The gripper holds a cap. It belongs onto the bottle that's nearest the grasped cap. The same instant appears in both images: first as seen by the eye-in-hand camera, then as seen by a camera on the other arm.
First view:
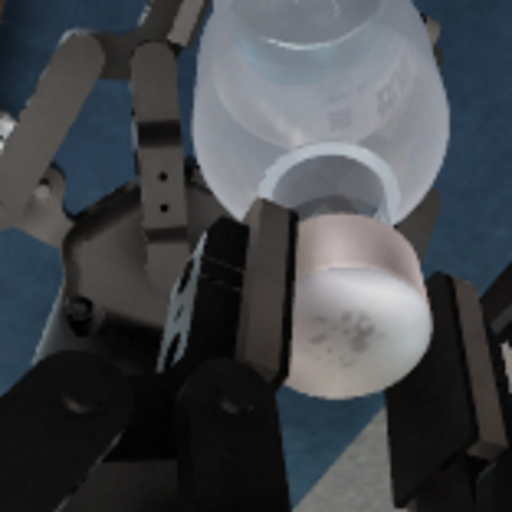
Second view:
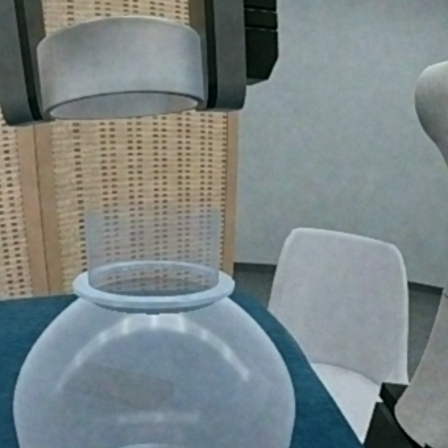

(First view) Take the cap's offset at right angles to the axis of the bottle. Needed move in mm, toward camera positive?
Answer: -9 mm
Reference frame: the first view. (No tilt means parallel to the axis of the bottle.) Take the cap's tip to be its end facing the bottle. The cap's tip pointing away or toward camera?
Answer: away
